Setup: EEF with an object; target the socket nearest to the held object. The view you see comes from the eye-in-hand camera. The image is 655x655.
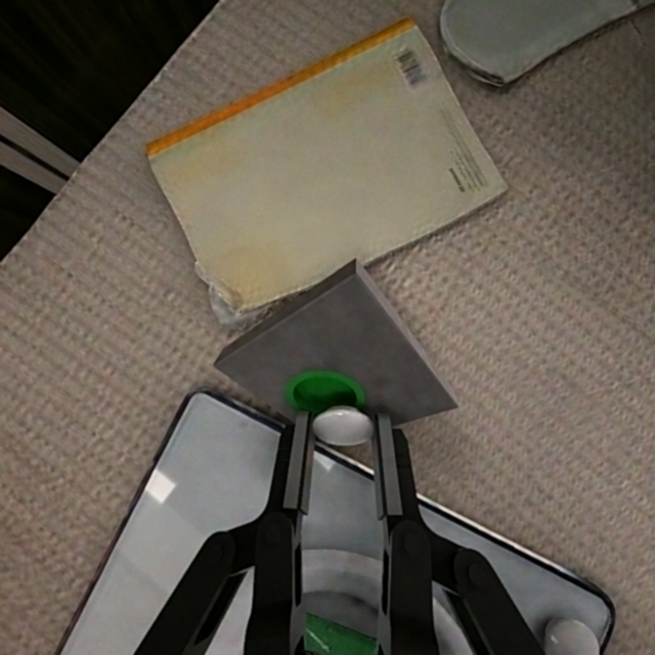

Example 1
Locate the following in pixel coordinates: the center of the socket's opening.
(324, 397)
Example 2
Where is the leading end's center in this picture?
(343, 417)
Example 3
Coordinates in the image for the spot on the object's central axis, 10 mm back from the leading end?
(342, 436)
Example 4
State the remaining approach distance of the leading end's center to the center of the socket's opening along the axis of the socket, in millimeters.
3 mm
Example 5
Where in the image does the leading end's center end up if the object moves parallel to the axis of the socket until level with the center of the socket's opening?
(343, 411)
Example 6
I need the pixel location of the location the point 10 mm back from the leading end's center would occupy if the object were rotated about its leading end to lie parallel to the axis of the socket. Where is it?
(342, 436)
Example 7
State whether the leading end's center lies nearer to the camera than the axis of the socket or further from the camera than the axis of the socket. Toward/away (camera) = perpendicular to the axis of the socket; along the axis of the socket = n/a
further
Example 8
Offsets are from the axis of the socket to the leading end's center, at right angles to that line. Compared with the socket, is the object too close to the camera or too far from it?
Too far
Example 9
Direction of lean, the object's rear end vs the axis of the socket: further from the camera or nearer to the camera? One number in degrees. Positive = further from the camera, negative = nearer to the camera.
0
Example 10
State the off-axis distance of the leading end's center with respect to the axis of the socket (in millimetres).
14 mm
